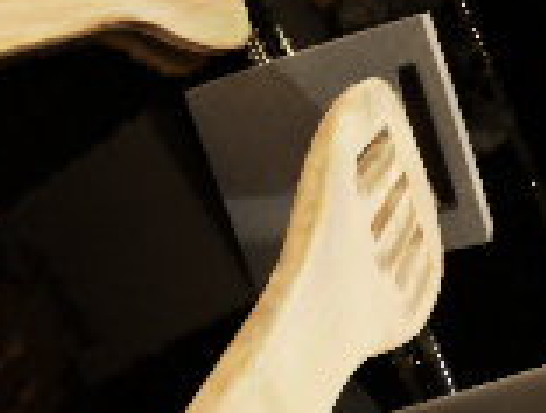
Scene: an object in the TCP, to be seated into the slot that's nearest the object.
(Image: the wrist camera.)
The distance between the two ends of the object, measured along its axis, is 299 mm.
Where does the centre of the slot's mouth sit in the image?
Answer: [423, 139]
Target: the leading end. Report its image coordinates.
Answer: [411, 158]
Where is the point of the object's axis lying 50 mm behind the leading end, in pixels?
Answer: [384, 214]
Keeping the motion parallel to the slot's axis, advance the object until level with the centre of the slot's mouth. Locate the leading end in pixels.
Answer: [419, 147]
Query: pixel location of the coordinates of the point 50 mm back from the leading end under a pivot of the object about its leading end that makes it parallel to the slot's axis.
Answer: [385, 198]
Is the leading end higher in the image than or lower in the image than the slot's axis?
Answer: lower
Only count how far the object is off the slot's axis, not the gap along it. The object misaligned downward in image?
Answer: Yes
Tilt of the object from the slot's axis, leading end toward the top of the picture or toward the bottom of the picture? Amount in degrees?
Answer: up, 4.4 degrees
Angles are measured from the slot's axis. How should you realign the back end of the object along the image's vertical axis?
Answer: Tilt it up
